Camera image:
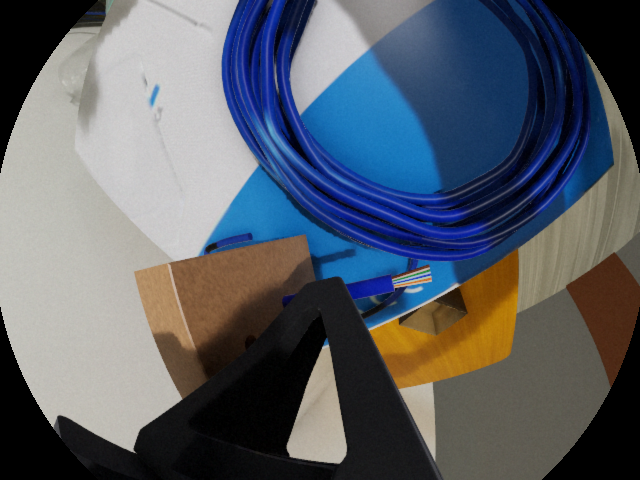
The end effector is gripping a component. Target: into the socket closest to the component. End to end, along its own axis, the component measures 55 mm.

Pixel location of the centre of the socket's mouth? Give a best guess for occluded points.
[251, 344]

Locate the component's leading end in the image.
[286, 302]

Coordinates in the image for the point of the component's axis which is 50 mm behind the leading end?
[416, 276]

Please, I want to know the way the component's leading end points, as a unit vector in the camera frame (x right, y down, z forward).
[-0.90, 0.26, 0.36]

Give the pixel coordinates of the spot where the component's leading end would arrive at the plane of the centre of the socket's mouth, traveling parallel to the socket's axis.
[257, 304]

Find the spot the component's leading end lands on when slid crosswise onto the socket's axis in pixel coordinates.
[281, 345]

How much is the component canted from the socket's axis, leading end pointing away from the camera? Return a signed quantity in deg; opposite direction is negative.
4

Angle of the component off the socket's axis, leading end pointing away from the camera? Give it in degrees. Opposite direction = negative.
4

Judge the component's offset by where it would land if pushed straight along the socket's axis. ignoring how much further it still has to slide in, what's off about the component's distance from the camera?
it's too far

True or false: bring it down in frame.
True

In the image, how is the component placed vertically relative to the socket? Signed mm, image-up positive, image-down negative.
+16.8 mm

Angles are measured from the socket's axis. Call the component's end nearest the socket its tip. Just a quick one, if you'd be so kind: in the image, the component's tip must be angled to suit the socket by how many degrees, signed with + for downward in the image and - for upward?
-3°

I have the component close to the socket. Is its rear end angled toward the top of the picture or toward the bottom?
Top

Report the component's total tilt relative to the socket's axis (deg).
5°
